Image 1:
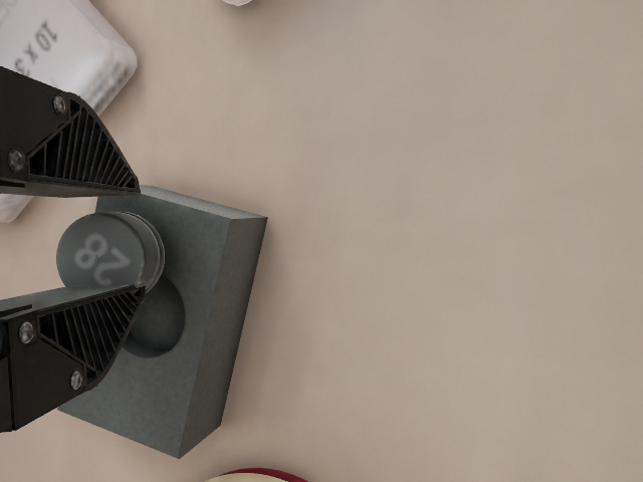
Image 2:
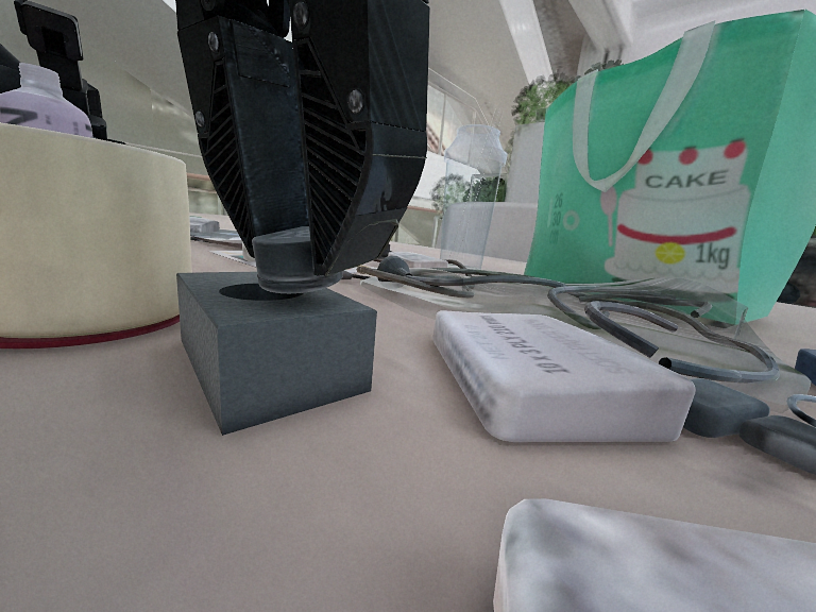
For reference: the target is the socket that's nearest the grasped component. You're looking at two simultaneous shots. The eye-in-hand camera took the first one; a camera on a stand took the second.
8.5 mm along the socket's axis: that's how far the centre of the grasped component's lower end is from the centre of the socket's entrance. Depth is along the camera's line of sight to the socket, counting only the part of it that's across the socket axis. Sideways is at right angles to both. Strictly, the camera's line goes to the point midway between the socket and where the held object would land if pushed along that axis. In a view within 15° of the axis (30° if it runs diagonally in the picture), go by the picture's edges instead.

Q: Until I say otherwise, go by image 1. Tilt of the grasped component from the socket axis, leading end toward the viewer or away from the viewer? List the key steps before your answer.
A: If it were straight, the grasped component would be seen about 35° from end-on
It's seen about 23° from end-on
Its tail end leans 35 - 23 = 12° toward the viewer, so its leading end points away from the viewer
So: away
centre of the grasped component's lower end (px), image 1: (121, 256)
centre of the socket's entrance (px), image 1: (144, 313)
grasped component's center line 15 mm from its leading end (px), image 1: (102, 258)
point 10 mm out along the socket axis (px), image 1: (128, 318)
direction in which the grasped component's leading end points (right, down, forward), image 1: [0.07, -0.03, 1.00]
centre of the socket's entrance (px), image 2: (263, 290)
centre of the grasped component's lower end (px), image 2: (302, 278)
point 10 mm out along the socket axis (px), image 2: (263, 266)
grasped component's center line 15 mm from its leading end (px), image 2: (296, 239)
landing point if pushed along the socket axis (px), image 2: (302, 300)
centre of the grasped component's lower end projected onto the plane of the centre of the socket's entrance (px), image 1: (136, 254)

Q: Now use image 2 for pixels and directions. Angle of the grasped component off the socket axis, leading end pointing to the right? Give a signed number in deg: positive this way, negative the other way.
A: 9

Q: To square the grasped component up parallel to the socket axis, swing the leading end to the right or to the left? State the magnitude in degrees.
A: left, 9°
